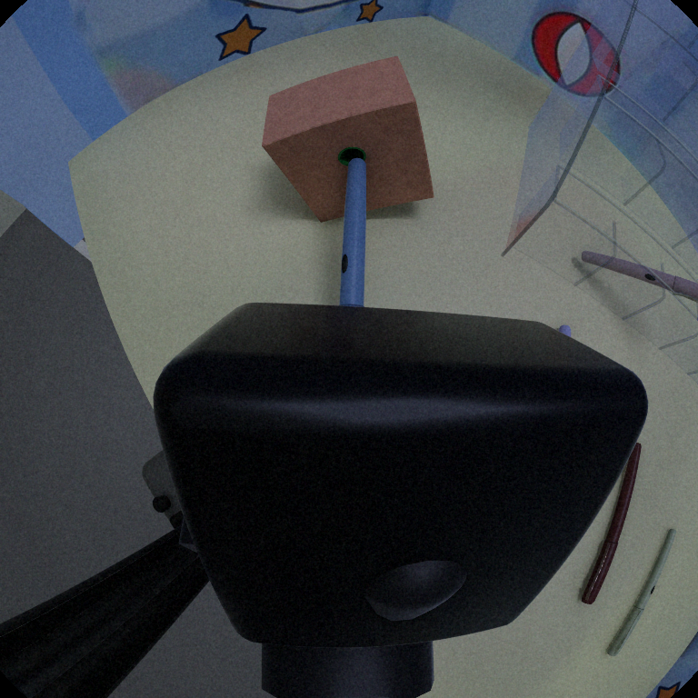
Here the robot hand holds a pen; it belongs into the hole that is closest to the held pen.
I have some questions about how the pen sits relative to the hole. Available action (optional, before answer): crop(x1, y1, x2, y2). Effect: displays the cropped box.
crop(310, 110, 410, 210)
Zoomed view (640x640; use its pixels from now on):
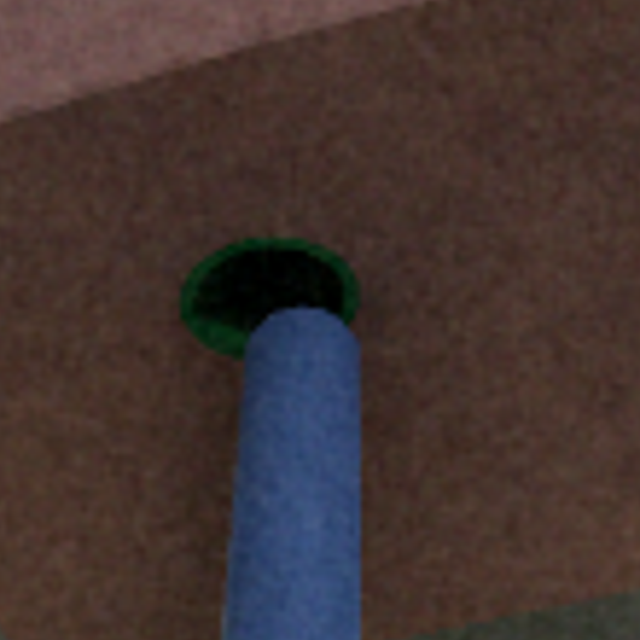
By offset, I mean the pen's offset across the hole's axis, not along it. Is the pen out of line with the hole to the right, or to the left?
right
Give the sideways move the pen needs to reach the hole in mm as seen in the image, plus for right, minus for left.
-2.6 mm
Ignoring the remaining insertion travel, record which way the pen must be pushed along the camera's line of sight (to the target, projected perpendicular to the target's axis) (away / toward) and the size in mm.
Toward, 2.1 mm
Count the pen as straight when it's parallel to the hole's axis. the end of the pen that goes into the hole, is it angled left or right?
right
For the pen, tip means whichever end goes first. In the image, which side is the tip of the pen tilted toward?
Right
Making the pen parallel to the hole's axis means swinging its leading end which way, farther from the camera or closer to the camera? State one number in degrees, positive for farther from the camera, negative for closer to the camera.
10
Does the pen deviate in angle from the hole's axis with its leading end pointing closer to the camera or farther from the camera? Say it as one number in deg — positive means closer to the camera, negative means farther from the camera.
10
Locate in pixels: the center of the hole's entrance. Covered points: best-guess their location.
[269, 300]
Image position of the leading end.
[303, 331]
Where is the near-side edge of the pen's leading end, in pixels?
[299, 301]
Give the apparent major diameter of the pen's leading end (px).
107
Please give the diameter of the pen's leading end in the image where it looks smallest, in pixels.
58
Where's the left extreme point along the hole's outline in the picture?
[194, 309]
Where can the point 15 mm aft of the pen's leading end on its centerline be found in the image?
[298, 469]
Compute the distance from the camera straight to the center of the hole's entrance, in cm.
19.5 cm
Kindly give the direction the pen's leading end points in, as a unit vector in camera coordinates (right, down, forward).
[0.04, -1.00, 0.04]
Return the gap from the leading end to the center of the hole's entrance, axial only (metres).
0.0024
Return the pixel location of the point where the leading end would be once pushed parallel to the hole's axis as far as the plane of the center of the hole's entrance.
[301, 313]
